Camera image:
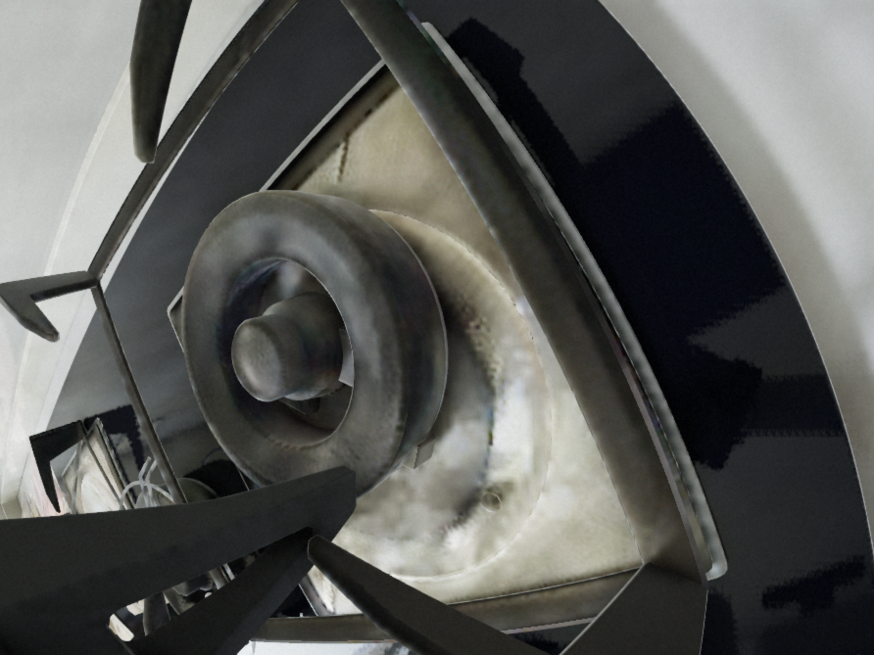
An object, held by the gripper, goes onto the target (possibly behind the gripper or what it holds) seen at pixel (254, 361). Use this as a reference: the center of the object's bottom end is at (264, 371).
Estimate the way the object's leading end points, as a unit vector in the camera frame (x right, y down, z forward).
[0.58, -0.23, 0.78]
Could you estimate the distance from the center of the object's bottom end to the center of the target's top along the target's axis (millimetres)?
4 mm
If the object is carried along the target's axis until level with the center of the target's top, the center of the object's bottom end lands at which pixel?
(271, 369)
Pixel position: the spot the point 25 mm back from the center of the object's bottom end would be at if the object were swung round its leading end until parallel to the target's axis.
(207, 389)
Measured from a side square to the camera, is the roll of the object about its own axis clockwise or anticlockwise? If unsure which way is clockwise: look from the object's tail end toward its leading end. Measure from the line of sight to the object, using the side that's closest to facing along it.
anticlockwise
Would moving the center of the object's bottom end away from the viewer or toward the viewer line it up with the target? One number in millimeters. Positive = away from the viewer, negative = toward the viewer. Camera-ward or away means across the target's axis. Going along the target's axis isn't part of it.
9
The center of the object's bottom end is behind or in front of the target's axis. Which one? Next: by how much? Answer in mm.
in front, 9 mm
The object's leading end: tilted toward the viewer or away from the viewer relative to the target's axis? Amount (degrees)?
away, 1.2°
